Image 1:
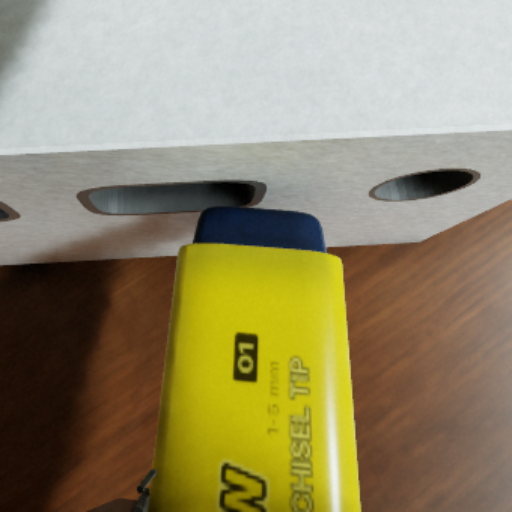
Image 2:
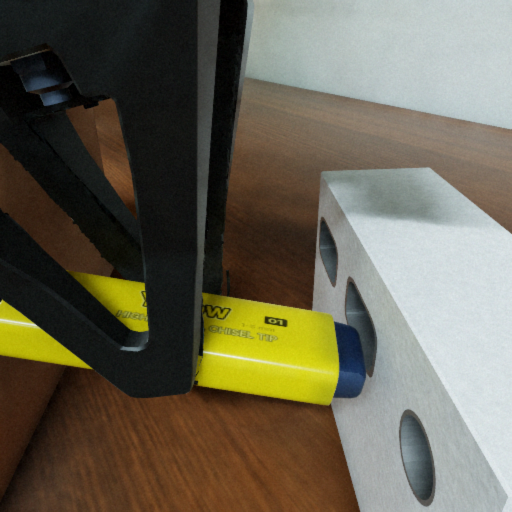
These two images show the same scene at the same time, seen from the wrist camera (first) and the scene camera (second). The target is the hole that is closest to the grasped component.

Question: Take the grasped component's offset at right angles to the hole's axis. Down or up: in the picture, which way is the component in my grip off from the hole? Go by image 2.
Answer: down
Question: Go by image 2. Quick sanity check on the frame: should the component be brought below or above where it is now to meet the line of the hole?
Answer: Above
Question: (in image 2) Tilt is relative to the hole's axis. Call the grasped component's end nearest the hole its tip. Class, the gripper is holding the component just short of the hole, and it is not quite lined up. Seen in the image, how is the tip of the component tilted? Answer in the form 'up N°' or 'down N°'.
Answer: down 12°
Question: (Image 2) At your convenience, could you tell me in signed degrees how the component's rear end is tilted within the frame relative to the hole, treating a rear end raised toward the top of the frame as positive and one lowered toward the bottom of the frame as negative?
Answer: +12°
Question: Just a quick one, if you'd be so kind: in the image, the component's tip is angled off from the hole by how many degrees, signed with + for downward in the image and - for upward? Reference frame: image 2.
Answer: +12°
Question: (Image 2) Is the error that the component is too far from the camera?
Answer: No
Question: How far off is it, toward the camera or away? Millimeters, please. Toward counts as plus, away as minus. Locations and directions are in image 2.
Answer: +9.5 mm
